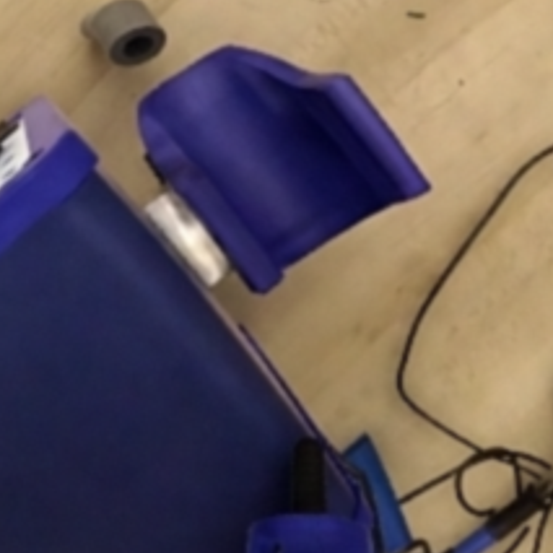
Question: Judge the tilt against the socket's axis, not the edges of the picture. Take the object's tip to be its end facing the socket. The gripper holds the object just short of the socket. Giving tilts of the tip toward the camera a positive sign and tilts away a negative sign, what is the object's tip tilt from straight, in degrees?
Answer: -21°
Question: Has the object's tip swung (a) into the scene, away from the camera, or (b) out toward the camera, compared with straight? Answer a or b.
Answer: a
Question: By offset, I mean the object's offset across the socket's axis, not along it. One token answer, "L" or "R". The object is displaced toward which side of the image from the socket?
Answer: L
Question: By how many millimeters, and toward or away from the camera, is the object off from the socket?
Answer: 4.4 mm away from the camera.
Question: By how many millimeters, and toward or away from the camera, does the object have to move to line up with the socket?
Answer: 4.4 mm toward the camera.
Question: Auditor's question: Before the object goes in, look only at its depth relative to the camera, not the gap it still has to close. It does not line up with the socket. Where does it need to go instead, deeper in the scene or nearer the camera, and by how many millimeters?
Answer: Nearer the camera, 4.4 mm
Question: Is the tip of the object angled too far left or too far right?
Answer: Too far right
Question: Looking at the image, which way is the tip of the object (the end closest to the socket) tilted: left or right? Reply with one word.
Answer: right
